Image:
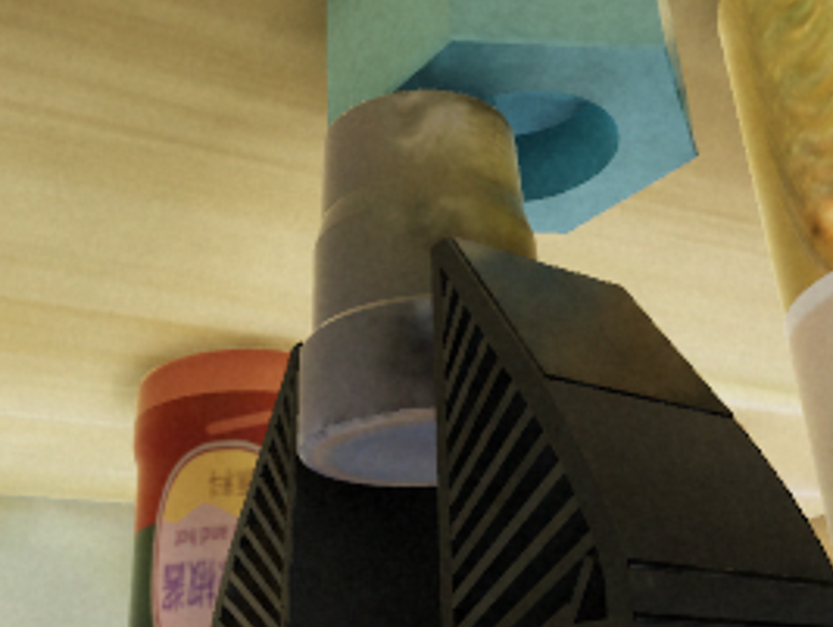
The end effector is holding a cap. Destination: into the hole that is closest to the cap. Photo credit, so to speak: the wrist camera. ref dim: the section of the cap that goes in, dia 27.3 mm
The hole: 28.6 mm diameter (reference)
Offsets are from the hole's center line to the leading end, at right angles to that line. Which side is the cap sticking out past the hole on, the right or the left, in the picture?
left
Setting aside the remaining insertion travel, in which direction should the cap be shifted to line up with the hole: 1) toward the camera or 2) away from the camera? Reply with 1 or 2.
2
